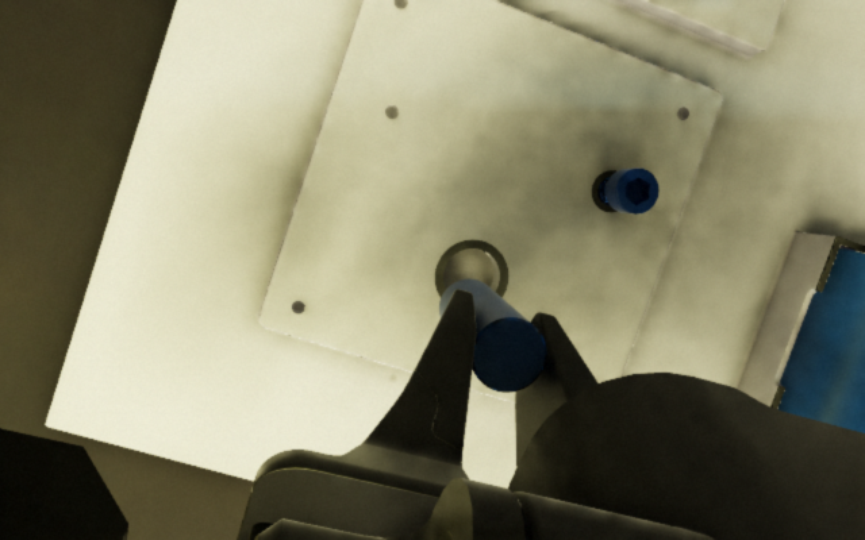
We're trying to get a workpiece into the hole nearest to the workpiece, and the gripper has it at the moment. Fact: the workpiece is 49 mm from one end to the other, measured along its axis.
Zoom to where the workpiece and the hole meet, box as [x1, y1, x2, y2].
[380, 220, 540, 380]
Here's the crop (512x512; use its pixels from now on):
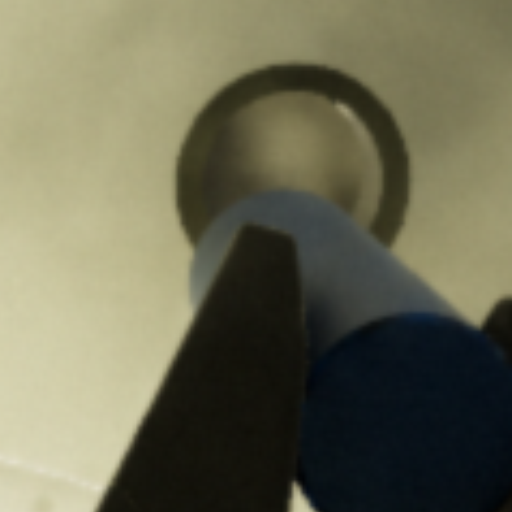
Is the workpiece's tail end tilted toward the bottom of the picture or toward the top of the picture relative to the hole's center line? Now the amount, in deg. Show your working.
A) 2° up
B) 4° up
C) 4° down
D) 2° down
Leading end at (280, 280)
30 mm back along its center line: (352, 365)
If it were straight, that would be at (360, 351)
The difference has a component of 13.6 px toward the bottom of the picture
At about 13.54 px/mm, that's 13.6 / 13.54 = 1.0 mm
Its tail end leans asin(1.0 / 30) = 2° that way, so its leading end points toward the top of the picture
So: D
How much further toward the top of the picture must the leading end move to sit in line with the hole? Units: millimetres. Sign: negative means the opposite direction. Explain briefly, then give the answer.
Leading end at (280, 280), hole at (293, 183)
Gap along the axis ≈ 16.2 mm
Pushed straight in, it lands at (246, 250)
Its miss has a component of 65.8 px toward the bottom of the picture
Scale that way ≈ 10.76 px/mm
Offset = 65.8 / 10.76 = 6.1 mm
So: 6.1
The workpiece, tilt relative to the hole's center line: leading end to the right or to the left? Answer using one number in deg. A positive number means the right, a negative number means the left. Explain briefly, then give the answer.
Leading end at (280, 280)
30 mm back along its center line: (352, 365)
If it were straight, that would be at (360, 351)
The difference has a component of 7.5 px to the left
At about 13.36 px/mm, that's 7.5 / 13.36 = 0.6 mm
Its tail end leans asin(0.6 / 30) = 1° that way, so its leading end points to the right
So: 1
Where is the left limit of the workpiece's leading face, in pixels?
(187, 282)
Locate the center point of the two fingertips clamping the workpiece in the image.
(348, 305)
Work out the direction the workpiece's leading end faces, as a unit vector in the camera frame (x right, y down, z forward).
[-0.13, -0.15, 0.98]
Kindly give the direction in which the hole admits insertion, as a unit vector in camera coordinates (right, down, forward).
[-0.15, -0.12, 0.98]
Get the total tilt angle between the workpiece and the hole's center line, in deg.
2°
